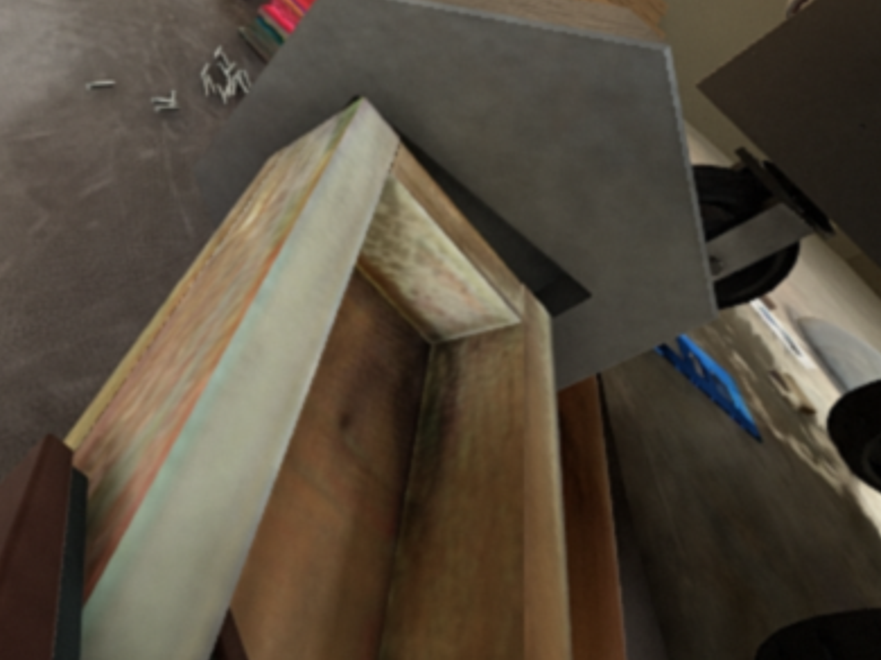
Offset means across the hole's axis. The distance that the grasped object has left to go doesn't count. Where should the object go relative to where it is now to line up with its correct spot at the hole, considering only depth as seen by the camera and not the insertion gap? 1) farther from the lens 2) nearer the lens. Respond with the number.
1
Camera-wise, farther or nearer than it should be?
Nearer
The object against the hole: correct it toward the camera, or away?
away
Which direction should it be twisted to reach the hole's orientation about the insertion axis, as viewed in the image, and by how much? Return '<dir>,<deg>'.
counterclockwise,12.0
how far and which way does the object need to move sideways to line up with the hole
4.5 mm right
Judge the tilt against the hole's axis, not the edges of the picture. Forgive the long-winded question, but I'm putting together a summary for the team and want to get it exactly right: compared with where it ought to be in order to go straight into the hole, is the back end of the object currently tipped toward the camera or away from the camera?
Away
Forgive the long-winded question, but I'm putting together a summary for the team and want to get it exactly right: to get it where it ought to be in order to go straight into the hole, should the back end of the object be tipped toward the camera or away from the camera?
Toward
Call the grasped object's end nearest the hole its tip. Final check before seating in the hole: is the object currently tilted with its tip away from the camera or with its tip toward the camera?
It is tilted with its tip 6.5° toward the camera.
